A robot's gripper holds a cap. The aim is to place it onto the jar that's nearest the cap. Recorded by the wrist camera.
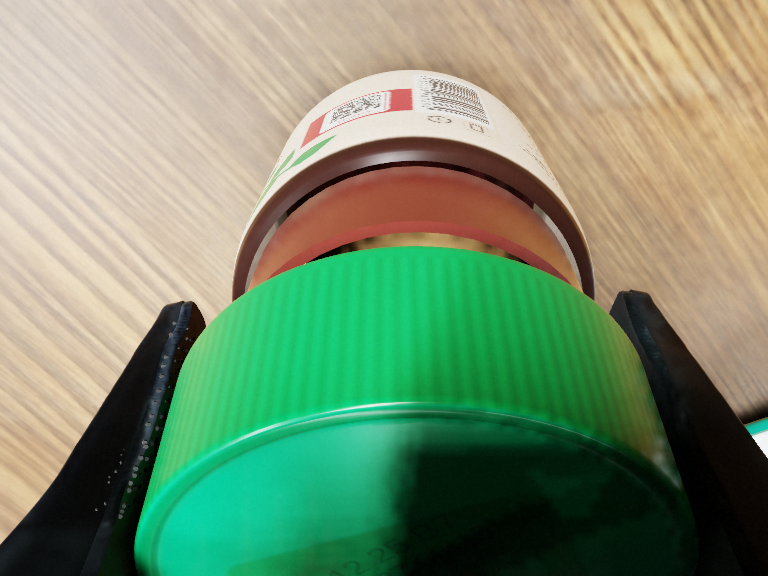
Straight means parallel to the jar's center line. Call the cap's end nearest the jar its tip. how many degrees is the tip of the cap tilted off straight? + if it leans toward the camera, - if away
+11°
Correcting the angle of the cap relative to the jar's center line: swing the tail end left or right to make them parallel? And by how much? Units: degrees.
0°
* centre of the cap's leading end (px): (410, 431)
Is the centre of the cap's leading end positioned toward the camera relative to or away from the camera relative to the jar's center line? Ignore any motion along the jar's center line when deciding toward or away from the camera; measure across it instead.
away
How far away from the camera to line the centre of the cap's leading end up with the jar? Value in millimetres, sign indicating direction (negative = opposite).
-1
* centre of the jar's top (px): (414, 395)
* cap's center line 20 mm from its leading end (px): (413, 557)
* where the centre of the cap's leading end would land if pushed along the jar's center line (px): (409, 399)
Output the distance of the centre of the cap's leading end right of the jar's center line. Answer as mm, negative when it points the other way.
-1
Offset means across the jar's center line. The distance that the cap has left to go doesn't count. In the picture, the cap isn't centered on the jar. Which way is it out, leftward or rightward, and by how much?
Leftward, 1 mm
